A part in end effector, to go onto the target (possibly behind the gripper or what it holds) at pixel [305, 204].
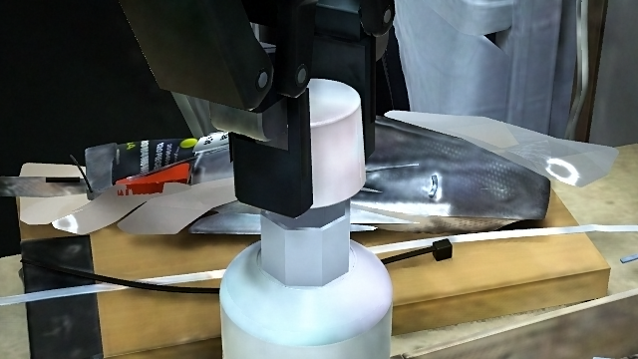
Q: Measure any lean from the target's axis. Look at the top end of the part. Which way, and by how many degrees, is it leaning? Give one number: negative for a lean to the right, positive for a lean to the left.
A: +4°
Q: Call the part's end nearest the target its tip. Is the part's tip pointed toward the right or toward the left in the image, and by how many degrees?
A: Toward the right, 4°
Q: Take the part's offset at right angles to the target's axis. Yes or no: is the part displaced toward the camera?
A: No
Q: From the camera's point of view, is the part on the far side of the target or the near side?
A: The far side
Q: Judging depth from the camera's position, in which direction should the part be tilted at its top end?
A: Toward the camera's position
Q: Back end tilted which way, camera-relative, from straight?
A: Away from the camera.
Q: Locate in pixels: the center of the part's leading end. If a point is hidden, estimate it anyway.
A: [309, 182]
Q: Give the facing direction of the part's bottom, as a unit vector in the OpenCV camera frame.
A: [0.08, 0.89, 0.46]
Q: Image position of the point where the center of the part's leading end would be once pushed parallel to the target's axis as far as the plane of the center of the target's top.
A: [309, 195]
